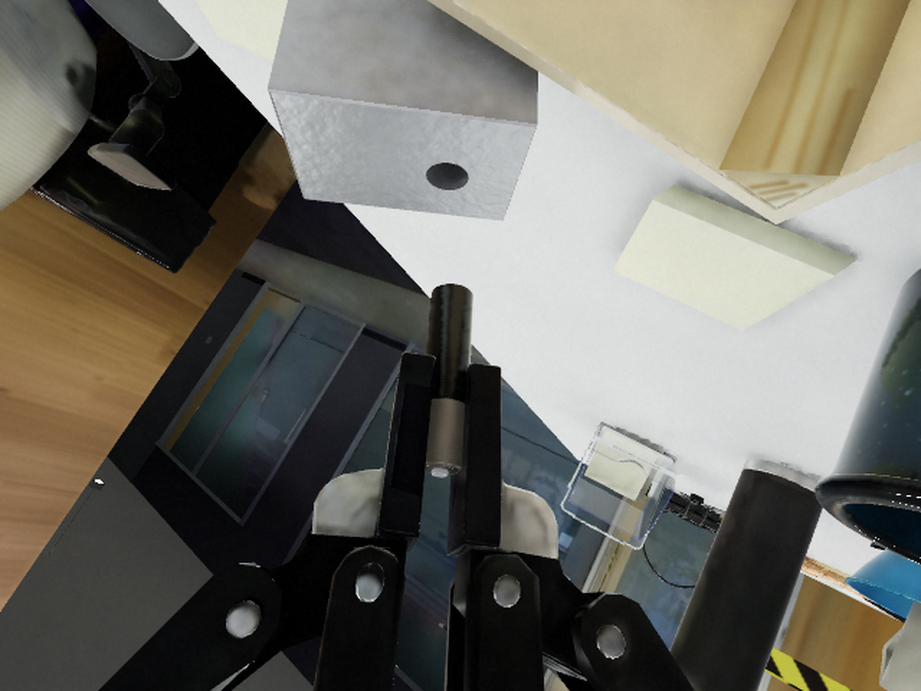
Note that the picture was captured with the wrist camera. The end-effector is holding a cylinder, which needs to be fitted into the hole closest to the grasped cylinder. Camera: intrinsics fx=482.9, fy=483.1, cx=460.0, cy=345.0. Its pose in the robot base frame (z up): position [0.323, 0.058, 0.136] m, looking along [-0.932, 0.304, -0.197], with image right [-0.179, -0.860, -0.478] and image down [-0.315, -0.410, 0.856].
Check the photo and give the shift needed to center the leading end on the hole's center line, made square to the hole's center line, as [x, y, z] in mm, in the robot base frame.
[4.3, 2.3, 1.1]
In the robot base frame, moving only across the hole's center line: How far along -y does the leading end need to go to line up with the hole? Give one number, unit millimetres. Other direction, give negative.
-2
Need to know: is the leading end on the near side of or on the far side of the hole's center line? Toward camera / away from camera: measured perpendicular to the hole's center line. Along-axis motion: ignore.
far side
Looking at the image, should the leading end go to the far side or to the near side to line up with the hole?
near side
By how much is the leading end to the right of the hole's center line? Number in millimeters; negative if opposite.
3
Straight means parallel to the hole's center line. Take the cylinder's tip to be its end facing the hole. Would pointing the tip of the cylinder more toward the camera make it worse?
No
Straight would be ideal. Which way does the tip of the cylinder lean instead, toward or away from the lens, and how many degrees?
Away from the lens, 8°
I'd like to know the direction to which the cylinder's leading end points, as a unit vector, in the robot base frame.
[-0.14, 0.46, -0.88]
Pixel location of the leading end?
(452, 294)
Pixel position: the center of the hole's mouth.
(447, 177)
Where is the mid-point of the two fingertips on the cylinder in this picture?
(446, 377)
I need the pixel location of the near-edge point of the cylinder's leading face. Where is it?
(453, 282)
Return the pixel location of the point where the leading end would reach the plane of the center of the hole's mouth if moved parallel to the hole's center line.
(459, 186)
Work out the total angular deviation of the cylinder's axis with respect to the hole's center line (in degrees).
8 degrees
